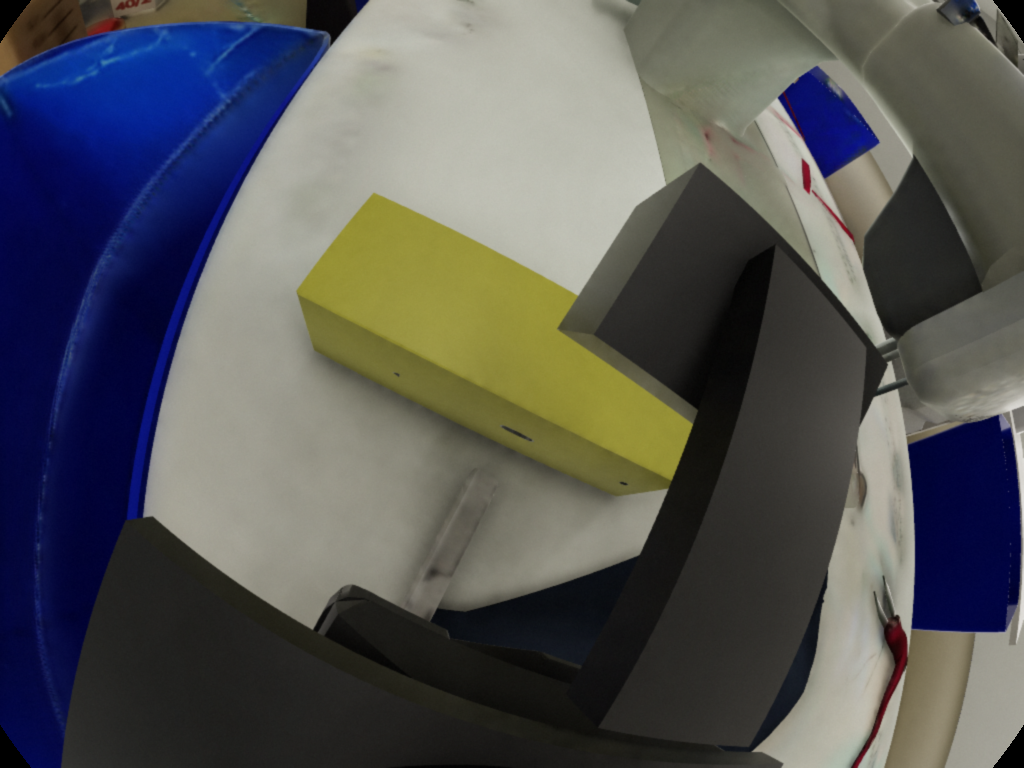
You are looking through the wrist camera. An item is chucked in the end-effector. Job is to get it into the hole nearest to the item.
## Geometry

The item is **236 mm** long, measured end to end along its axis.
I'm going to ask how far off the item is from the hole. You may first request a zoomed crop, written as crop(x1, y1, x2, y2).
crop(400, 370, 610, 580)
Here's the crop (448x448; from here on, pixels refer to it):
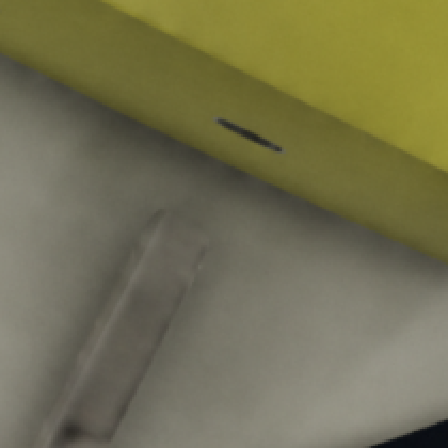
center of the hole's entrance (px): [249, 135]
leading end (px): [184, 223]
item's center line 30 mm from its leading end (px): [105, 377]
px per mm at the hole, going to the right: 5.7
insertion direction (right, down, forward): [0.36, -0.84, 0.40]
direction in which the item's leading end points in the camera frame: [0.41, -0.78, 0.48]
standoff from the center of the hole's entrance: 18 mm
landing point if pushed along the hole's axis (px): [223, 130]
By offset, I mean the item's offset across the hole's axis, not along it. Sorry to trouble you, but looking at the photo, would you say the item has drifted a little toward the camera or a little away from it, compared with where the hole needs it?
away
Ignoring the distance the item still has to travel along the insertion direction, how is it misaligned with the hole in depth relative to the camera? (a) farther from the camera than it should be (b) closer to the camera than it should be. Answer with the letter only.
a
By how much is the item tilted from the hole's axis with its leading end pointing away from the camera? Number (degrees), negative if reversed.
5
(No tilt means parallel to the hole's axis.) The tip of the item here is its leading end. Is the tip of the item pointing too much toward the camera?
No
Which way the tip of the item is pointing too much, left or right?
It points too much to the right.
